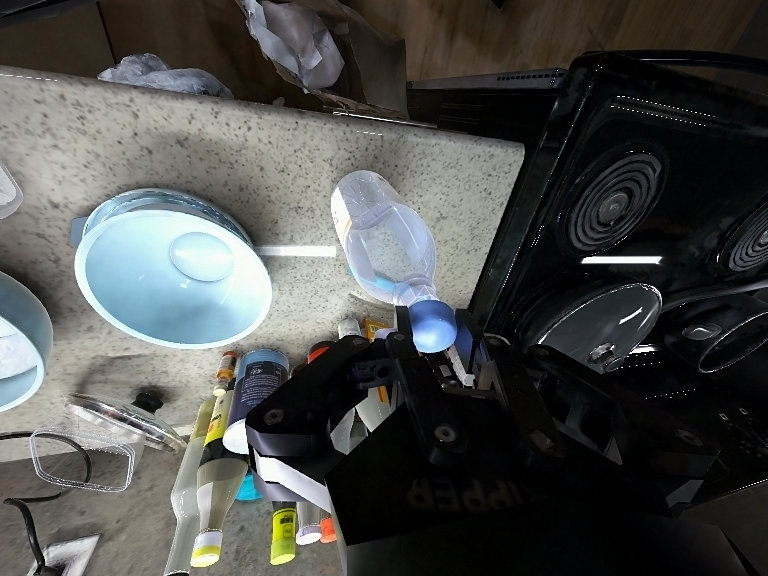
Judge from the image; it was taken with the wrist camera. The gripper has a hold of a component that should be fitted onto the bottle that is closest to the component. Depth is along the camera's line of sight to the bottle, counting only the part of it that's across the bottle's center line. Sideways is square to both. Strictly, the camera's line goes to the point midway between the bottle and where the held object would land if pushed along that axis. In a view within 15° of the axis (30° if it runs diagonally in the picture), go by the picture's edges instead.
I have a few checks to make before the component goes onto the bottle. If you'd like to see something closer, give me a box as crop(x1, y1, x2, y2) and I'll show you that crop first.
crop(370, 260, 470, 360)
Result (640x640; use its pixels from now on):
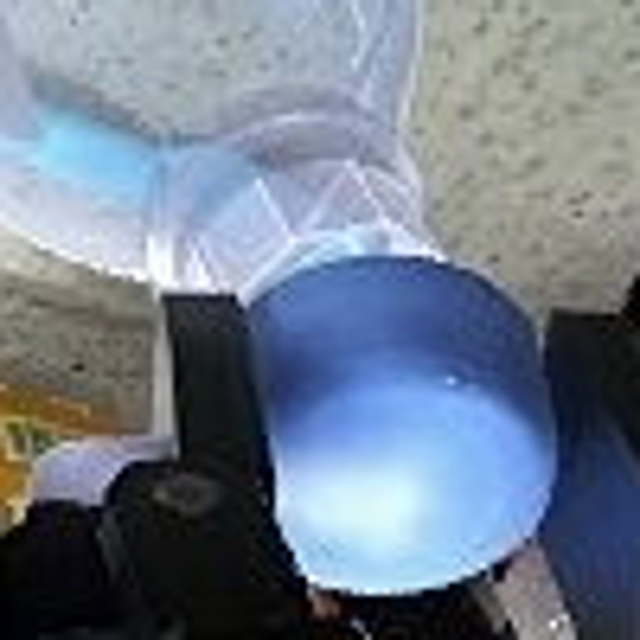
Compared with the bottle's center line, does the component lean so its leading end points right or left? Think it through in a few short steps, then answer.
Leading end at (374, 377)
10 mm back along its center line: (386, 451)
If it were straight, that would be at (413, 446)
The difference has a component of 26.1 px left
At about 10.66 px/mm, that's 26.1 / 10.66 = 2.4 mm
Its back end leans asin(2.4 / 10) = 14° that way, so its leading end points right
=> right
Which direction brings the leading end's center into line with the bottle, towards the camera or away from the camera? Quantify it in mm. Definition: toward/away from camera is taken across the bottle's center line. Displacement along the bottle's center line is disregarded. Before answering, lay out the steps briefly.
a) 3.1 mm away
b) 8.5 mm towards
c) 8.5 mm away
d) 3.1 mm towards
Leading end at (374, 377), bottle at (335, 321)
Gap along the axis ≈ 12.6 mm
Pushed straight on, it lands at (331, 299)
Its miss has a component of 21.3 px towards the camera
Scale that way ≈ 6.88 px/mm
Offset = 21.3 / 6.88 = 3.1 mm
=> a
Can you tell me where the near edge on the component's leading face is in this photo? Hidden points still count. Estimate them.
(315, 263)
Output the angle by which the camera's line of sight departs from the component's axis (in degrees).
44
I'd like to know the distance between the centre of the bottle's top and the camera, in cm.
19.1 cm
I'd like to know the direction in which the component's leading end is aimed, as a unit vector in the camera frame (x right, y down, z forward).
[0.02, -0.60, 0.80]
